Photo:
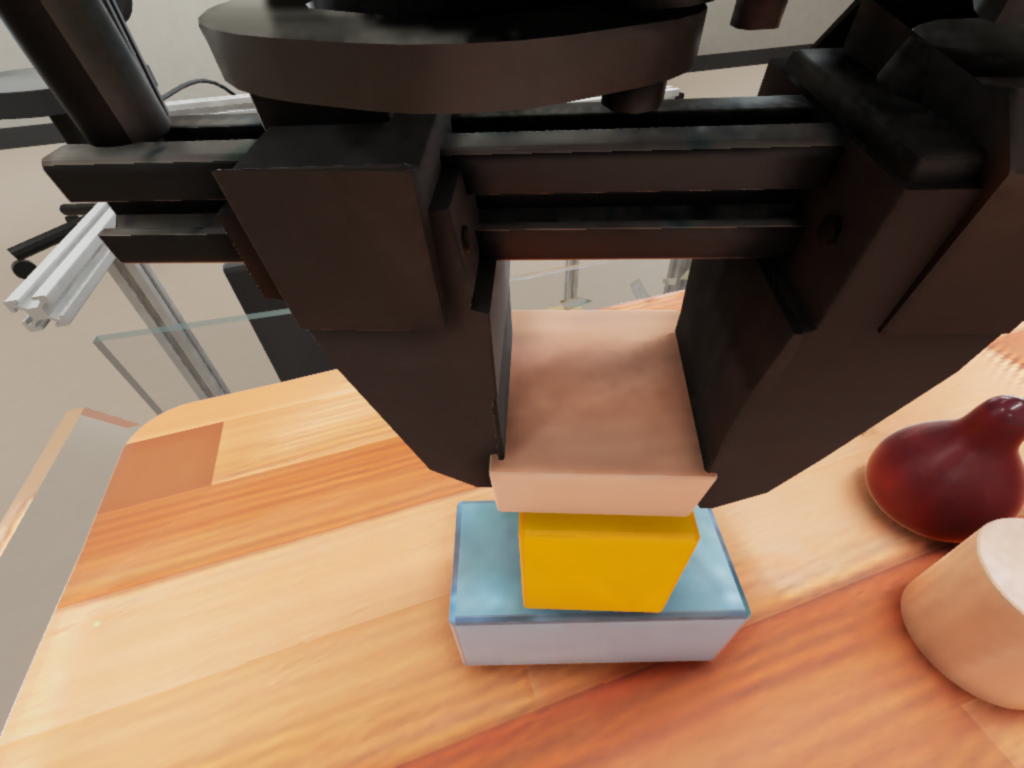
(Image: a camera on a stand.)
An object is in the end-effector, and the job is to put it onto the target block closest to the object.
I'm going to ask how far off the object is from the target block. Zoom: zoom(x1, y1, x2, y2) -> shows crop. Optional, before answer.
zoom(440, 290, 780, 630)
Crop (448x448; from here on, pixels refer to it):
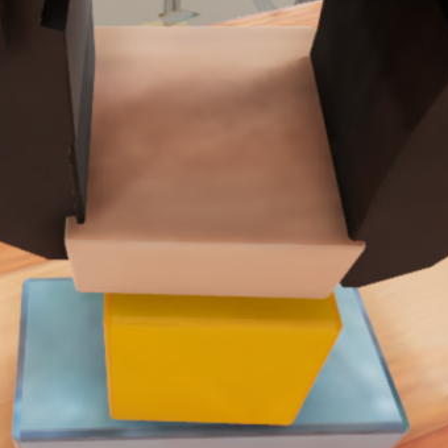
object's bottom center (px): (194, 186)
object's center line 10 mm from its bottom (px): (201, 143)
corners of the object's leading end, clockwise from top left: (89, 96), (292, 98), (329, 301), (75, 293)
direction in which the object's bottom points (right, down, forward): [0.05, 0.58, 0.81]
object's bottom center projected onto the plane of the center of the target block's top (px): (191, 210)

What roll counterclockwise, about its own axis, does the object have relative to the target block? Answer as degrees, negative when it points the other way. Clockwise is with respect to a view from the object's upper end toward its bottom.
-1

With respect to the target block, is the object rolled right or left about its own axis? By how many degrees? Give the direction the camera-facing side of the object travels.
1 degree left

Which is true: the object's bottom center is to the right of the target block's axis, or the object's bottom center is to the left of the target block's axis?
left

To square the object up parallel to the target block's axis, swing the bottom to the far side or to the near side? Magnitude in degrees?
11 degrees to the near side

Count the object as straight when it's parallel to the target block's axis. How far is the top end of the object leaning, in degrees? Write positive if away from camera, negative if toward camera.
-11°

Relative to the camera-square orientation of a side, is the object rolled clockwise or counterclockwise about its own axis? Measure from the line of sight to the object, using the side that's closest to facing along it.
counterclockwise

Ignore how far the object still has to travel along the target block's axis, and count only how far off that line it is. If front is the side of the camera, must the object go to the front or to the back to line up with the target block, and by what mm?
To the front, 1.7 mm.

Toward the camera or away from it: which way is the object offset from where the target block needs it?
Away
